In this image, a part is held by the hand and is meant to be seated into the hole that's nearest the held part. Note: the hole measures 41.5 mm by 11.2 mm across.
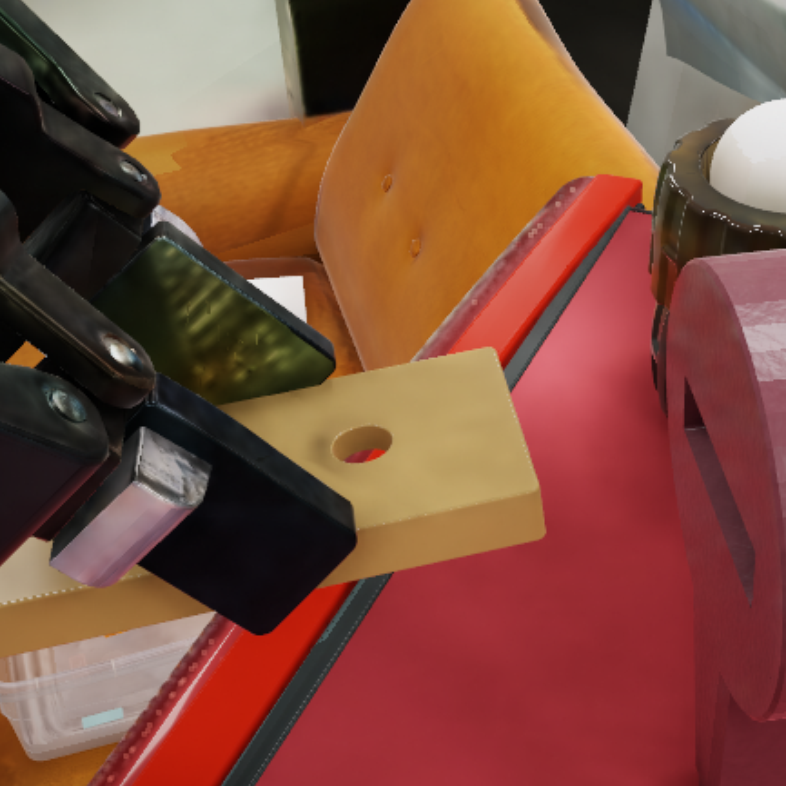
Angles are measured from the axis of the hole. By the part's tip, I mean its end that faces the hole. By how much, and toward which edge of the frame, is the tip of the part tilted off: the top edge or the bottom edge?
5° toward the top edge
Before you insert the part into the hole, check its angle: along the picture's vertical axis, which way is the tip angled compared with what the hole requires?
Up
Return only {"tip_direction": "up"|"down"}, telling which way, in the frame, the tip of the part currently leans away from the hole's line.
{"tip_direction": "up"}
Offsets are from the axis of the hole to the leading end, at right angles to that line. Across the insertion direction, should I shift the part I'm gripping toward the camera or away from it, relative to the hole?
I should shift it toward the camera.
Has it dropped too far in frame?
No
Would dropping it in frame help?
Yes
